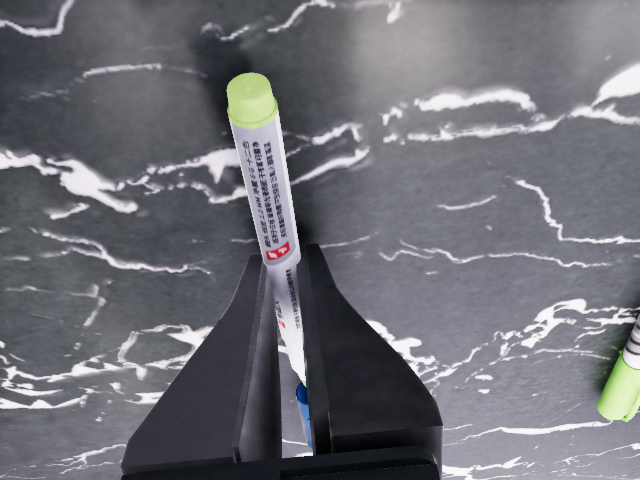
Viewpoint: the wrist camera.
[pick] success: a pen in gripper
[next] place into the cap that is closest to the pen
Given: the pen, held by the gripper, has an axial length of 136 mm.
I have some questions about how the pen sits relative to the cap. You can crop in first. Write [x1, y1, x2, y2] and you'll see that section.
[250, 320, 370, 440]
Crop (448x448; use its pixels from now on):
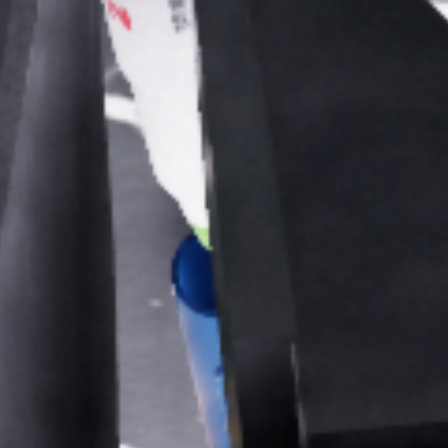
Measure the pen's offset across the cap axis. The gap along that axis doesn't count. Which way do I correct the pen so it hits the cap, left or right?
right
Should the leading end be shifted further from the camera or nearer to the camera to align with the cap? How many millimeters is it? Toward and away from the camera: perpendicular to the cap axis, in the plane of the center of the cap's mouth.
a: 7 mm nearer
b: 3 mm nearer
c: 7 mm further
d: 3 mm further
d
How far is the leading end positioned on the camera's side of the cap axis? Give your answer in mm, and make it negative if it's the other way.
3
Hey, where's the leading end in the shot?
[213, 245]
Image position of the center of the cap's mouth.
[225, 268]
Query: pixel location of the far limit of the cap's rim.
[216, 226]
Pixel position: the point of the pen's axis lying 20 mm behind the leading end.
[193, 143]
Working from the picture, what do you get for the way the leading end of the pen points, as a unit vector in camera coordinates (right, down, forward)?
[0.08, 0.61, 0.79]
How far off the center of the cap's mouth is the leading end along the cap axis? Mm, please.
10 mm
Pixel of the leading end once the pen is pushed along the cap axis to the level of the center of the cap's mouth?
[224, 292]
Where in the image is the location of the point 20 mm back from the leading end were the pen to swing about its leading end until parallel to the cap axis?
[189, 138]
